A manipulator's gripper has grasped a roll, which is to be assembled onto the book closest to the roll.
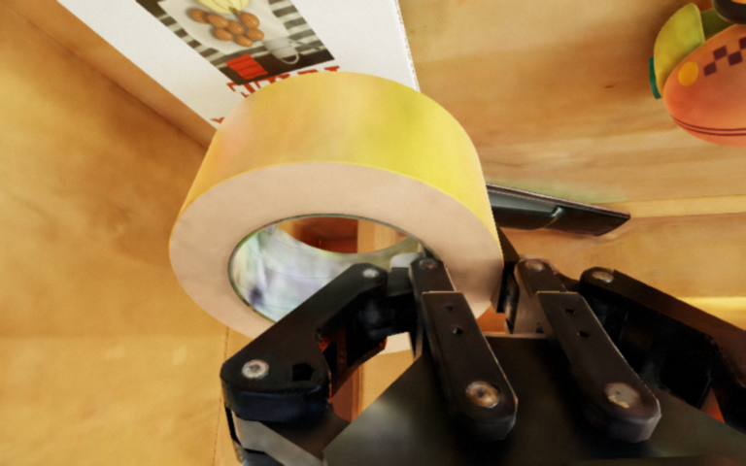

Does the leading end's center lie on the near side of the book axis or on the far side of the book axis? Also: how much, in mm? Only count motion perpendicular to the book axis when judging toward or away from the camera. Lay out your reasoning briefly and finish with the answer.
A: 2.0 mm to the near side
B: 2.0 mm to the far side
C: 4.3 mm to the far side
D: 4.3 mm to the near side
Leading end at [345, 199], book at [299, 101]
Gap along the axis ≈ 44.4 mm
Pushed straight on, it lands at [348, 110]
Its miss has a component of 5.1 px to the far side
Scale that way ≈ 1.19 px/mm
Offset = 5.1 / 1.19 = 4.3 mm
So: C

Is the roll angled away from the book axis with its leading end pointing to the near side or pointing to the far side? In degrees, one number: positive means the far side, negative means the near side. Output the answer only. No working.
26

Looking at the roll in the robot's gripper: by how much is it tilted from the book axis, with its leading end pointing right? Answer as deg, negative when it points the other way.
4

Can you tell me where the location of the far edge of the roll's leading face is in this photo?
[332, 275]

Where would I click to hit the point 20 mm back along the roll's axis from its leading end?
[342, 234]

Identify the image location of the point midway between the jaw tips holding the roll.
[454, 241]

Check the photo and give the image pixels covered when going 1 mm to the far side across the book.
1.2

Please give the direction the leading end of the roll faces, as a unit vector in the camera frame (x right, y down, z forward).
[0.03, -0.76, 0.65]

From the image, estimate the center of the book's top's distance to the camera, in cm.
19.5 cm

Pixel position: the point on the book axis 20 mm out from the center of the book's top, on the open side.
[296, 141]
